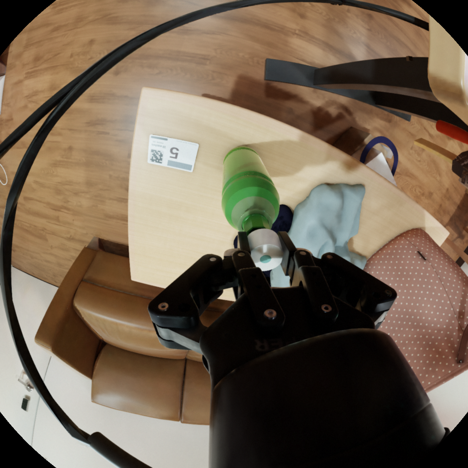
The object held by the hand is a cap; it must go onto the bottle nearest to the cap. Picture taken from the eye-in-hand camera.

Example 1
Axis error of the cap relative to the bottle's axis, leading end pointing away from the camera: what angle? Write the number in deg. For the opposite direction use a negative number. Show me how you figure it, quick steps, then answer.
If it were straight, the cap would be seen about 41° from end-on
It's seen about 42° from end-on
Its tail end leans 42 - 41 = 1° farther from the camera, so its leading end points closer to the camera
So: -1
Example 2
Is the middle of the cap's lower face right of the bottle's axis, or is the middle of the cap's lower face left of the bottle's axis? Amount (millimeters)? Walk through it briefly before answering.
Leading end at (261, 241), bottle at (257, 237)
Gap along the axis ≈ 5.5 mm
Pushed straight on, it lands at (261, 237)
Its miss has a component of 3.2 px right
Scale that way ≈ 1.14 px/mm
Offset = 3.2 / 1.14 = 2.8 mm
So: Right, 2.8 mm
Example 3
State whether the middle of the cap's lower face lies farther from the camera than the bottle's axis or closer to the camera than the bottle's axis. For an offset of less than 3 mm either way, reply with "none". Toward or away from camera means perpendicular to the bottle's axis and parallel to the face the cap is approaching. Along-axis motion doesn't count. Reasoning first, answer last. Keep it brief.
Leading end at (261, 241), bottle at (257, 237)
Gap along the axis ≈ 5.5 mm
Pushed straight on, it lands at (261, 237)
Its miss has a component of 1.4 px farther from the camera
Scale that way ≈ 0.87 px/mm
Offset = 1.4 / 0.87 = 1.6 mm
So: none
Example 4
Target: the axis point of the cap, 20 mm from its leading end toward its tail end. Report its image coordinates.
(265, 258)
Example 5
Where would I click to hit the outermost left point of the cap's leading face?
(244, 245)
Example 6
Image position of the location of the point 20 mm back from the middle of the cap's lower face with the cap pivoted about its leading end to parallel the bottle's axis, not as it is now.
(265, 258)
